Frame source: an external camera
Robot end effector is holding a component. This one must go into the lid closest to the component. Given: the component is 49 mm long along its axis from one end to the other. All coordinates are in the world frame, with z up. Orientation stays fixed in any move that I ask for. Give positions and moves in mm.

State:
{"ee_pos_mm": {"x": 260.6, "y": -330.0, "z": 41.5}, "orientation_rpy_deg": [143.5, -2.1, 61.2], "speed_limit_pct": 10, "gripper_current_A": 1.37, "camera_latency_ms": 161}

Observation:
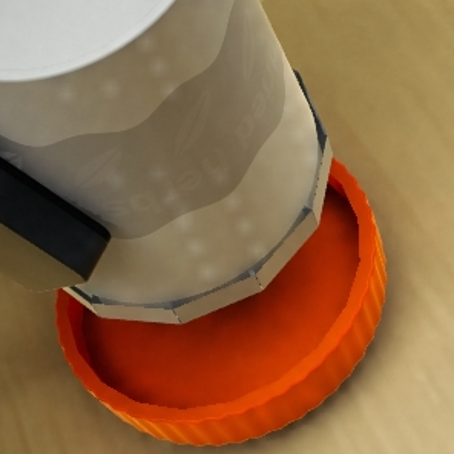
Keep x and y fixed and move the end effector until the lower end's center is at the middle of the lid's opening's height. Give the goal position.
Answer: {"x": 260.6, "y": -330.0, "z": 26.1}
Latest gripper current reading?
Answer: 1.37 A
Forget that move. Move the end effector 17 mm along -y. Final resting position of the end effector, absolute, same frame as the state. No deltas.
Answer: {"x": 260.6, "y": -347.0, "z": 41.5}
